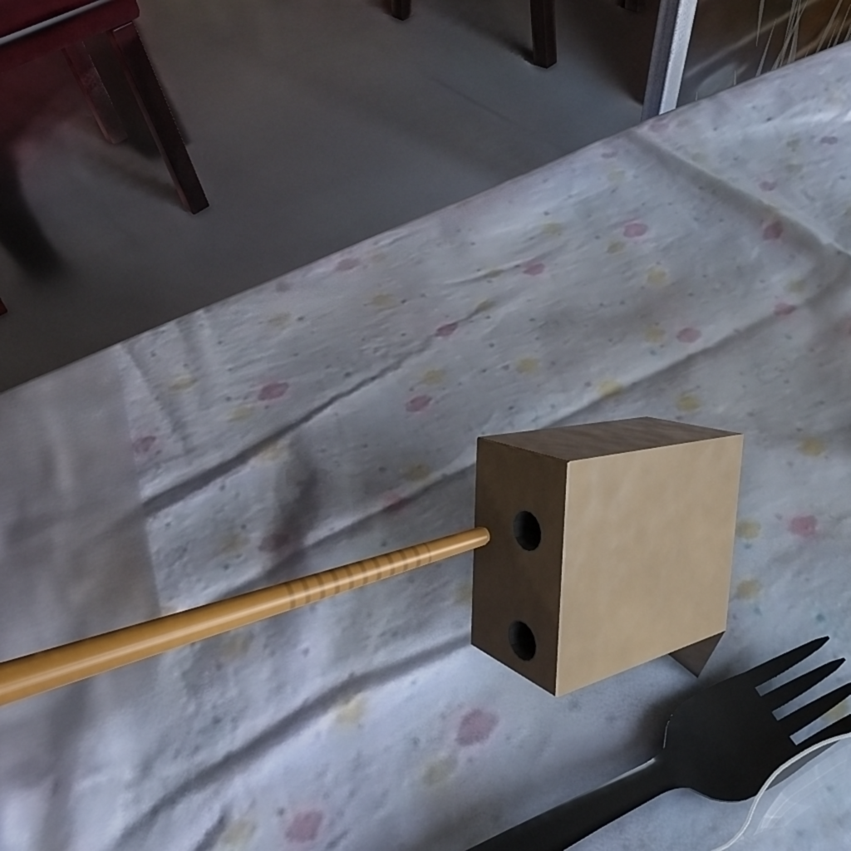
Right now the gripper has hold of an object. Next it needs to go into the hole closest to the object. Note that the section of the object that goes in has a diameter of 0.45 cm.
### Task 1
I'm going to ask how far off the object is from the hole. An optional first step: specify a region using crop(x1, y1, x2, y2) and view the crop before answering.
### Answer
crop(350, 450, 600, 700)
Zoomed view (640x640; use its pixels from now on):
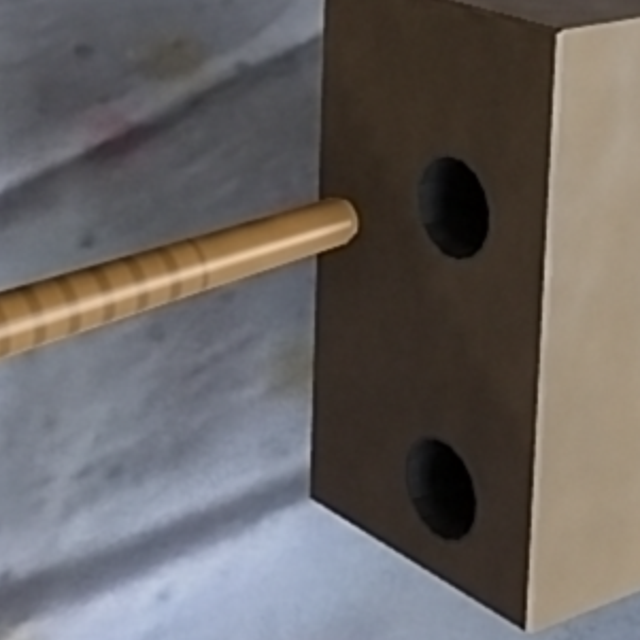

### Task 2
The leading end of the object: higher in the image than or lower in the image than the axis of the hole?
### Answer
Higher

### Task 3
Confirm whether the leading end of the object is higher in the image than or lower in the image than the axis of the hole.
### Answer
Higher

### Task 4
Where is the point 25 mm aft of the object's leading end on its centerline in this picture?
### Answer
x=62, y=305

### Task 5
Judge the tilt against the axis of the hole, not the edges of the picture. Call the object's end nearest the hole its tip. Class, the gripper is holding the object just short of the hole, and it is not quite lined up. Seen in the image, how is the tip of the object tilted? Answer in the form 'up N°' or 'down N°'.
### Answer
up 4.2°

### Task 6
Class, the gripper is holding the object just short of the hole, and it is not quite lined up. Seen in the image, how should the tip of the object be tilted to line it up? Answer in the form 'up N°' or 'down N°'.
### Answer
down 4.2°

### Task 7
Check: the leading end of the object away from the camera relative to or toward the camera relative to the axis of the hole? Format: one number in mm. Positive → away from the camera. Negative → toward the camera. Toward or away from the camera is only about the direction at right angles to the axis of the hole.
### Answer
-5.0

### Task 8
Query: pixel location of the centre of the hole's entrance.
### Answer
x=453, y=207

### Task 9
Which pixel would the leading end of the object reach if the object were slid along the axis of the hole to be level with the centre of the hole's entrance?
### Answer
x=489, y=186

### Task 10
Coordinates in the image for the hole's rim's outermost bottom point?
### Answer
x=465, y=259

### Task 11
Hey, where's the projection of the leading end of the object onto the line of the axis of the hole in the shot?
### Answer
x=317, y=237

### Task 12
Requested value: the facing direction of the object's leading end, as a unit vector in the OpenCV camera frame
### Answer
[0.86, -0.18, 0.48]

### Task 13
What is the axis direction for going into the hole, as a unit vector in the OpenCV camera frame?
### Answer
[0.82, -0.09, 0.57]

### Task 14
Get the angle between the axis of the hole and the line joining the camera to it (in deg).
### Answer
49.3°

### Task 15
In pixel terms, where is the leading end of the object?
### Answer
x=352, y=215

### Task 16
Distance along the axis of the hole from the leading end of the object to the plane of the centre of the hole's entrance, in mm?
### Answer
14.3 mm

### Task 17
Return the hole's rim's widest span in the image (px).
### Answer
104 px

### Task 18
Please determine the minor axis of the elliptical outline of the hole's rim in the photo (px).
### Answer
67 px

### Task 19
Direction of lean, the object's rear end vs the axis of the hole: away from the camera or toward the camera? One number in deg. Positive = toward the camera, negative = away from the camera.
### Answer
-6.4

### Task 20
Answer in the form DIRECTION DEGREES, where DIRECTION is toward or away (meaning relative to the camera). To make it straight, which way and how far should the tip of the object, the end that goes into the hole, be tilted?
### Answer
away 6.4
